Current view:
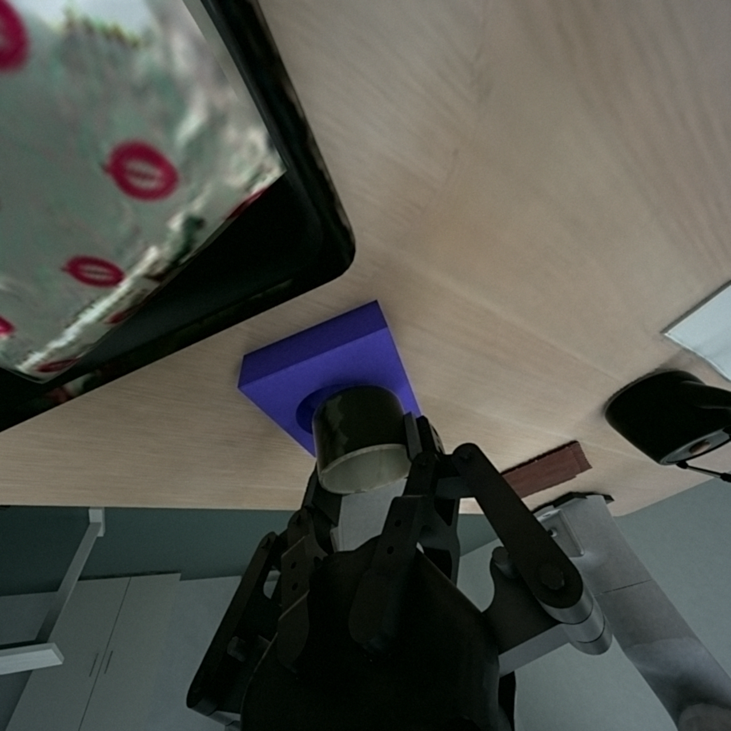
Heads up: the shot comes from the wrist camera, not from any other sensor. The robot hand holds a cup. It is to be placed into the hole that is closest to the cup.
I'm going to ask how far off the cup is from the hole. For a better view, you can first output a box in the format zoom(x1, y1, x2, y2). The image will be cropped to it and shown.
zoom(230, 270, 470, 510)
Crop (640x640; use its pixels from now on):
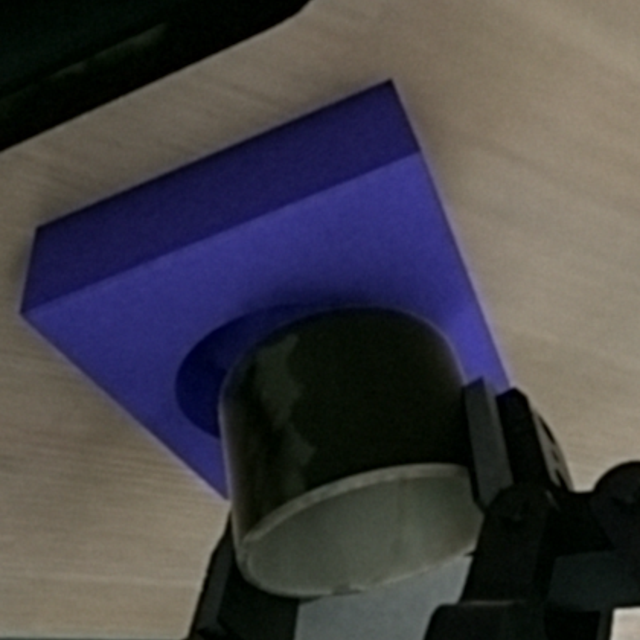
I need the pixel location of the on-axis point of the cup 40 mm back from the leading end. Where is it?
[371, 523]
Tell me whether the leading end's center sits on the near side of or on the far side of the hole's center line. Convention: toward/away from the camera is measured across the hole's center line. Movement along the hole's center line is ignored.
Near side
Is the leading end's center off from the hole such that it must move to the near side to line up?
No
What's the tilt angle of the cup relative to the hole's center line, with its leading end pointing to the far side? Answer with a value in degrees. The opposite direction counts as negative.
-3
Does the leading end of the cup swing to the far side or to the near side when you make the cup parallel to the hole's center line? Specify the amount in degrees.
Far side, 3 degrees
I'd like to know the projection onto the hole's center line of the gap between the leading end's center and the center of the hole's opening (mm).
9.7 mm
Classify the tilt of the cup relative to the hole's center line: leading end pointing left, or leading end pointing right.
Left
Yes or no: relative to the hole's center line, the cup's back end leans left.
No
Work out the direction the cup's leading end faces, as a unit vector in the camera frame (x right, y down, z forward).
[-0.21, -0.71, 0.67]
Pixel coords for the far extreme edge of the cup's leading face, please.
[342, 423]
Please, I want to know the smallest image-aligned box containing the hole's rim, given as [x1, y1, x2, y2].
[174, 302, 404, 446]
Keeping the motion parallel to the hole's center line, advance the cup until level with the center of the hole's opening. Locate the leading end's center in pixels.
[329, 339]
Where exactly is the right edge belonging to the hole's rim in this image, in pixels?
[404, 360]
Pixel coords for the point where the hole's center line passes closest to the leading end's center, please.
[296, 411]
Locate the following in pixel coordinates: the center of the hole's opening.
[292, 381]
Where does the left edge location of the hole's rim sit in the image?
[177, 403]
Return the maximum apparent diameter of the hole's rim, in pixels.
232 px
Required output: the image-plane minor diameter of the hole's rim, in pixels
140 px
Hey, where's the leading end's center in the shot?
[335, 369]
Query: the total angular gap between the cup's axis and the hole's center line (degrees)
4 degrees
